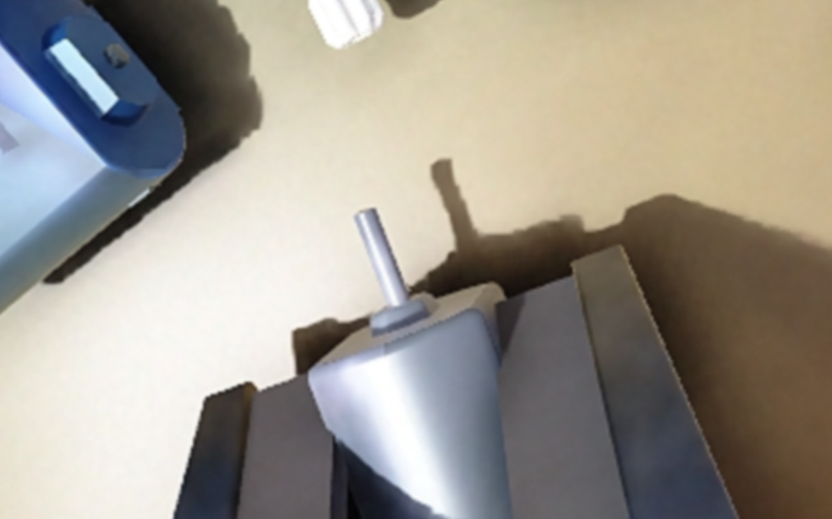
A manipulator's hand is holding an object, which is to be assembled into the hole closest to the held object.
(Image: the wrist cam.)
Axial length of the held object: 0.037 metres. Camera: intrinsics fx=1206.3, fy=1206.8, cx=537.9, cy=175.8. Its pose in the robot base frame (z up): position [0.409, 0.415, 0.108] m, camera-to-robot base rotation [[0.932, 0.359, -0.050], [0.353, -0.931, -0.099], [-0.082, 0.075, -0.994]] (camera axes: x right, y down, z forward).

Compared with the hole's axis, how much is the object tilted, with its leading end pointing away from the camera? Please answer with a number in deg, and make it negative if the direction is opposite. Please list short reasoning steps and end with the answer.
Leading end at [363, 209]
20 mm back along its center line: [451, 437]
If it were straight, that would be at [476, 426]
The difference has a component of 0.7 px away from the camera
At about 2.37 px/mm, that's 0.7 / 2.37 = 0.3 mm
Its tail end leans asin(0.3 / 20) = 1° that way, so its leading end points towards the camera
=> -1

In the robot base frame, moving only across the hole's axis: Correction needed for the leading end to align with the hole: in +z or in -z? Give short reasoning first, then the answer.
Move right ≈ 6.2 mm, along [0.65, 0.73, -0.21]
Move away from the camera ≈ 0.3 mm, along [-0.14, -0.16, -0.98]
z: 6.2 × -0.21 + 0.3 × -0.98 = -1.6 mm
=> -z

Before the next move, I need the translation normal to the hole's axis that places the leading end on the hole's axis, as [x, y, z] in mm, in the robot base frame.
[4.0, 4.4, -1.6]

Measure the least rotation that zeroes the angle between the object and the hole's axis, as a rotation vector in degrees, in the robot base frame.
[0, 0, 6]

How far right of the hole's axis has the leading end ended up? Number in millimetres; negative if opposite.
-6.2

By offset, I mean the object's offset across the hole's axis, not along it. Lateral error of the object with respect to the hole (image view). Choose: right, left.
Left

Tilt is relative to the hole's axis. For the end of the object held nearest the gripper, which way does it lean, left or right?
left

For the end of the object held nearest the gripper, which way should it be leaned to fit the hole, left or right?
right

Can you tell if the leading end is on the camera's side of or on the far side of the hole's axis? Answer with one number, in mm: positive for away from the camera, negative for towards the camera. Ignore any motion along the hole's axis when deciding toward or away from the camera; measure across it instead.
-0.3

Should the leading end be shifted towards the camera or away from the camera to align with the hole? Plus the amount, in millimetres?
0.3 mm away
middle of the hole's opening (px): [360, 37]
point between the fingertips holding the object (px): [457, 427]
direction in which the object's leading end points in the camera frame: [-0.36, -0.93, -0.03]

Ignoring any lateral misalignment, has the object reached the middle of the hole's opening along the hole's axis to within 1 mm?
no
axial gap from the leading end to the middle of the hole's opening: 12.6 mm
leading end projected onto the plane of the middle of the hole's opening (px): [291, 70]
